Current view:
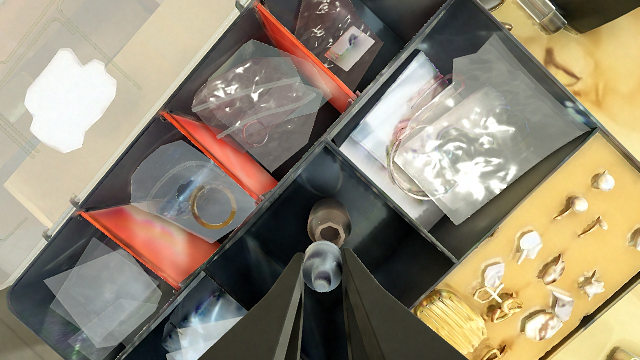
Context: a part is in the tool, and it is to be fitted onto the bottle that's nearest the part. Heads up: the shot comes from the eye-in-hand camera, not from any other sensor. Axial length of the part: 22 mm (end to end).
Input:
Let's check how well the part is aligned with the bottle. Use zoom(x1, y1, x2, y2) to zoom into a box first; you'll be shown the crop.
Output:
zoom(250, 200, 370, 320)
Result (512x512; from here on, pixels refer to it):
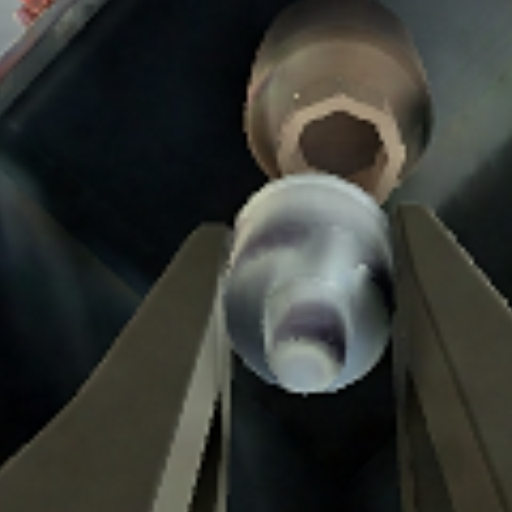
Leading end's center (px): (314, 254)
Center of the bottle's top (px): (339, 157)
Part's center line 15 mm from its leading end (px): (310, 322)
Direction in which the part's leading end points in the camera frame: [0.04, -0.09, 1.00]
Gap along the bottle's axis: 2.6 mm
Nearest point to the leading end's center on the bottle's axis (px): (339, 165)
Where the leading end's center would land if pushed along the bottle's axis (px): (314, 244)
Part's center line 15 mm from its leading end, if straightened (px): (309, 323)
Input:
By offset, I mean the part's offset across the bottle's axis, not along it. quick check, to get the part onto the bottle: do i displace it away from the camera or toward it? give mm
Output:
toward the camera, 9.1 mm
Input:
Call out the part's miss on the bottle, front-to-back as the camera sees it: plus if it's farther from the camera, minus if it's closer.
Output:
+9.1 mm
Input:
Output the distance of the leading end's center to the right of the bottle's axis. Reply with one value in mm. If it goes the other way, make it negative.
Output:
-2.2
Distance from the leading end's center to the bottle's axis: 9.4 mm
